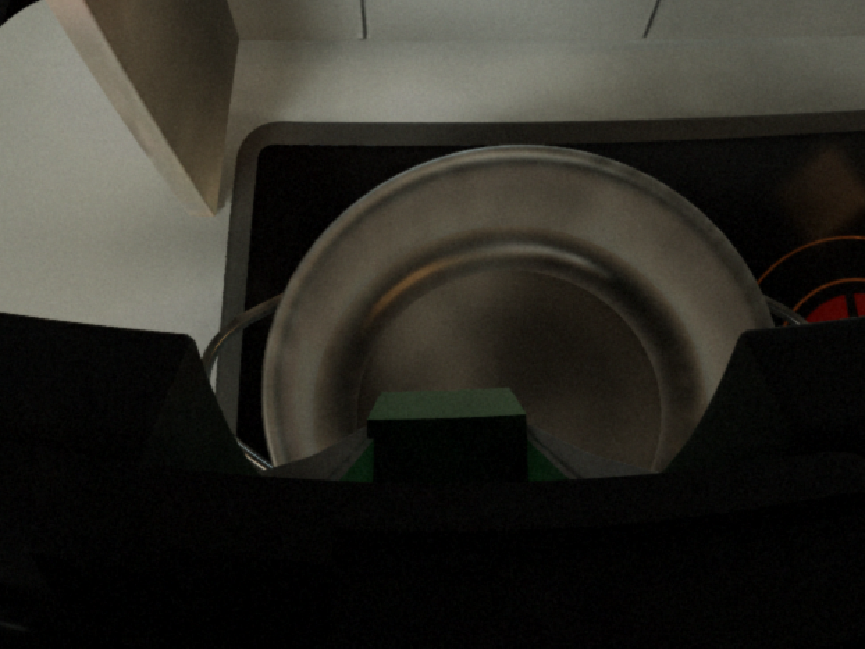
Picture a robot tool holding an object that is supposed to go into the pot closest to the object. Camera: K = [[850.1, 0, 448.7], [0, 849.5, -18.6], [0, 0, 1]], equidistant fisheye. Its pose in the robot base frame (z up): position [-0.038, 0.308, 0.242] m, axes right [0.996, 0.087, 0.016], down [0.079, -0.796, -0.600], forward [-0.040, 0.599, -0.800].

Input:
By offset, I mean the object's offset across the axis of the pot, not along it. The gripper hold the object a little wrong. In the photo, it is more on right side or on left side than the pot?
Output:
Left side
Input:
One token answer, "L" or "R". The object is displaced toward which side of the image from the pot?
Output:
L
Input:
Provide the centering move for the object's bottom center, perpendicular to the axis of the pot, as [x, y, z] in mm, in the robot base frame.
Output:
[16.6, 23.4, 0.0]
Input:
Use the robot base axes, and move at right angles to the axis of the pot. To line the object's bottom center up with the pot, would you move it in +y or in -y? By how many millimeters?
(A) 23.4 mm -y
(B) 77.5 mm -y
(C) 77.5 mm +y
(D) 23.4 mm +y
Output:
D
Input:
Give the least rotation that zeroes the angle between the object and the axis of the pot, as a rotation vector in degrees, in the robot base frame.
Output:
[-17, -1, 0]
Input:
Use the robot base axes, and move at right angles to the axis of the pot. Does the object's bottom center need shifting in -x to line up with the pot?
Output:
no
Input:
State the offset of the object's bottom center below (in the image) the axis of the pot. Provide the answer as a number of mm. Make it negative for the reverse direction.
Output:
21.9
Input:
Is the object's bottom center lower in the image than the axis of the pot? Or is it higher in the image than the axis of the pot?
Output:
lower
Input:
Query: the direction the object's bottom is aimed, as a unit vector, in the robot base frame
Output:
[-0.02, 0.29, -0.96]
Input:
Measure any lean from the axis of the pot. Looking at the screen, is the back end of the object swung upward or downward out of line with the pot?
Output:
downward
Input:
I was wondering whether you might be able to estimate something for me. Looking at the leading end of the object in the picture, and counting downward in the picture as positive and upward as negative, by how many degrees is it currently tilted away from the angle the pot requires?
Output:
-16.8°
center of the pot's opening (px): (530, 381)
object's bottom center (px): (448, 474)
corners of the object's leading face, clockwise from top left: (381, 391), (509, 387), (515, 551), (388, 556)
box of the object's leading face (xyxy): [381, 387, 515, 556]
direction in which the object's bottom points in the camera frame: [-0.01, 0.34, 0.94]
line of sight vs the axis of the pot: 11.6°
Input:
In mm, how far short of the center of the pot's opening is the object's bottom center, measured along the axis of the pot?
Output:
Hard to tell from nearly end-on: about 0 to 11 mm. A side view would settle it.
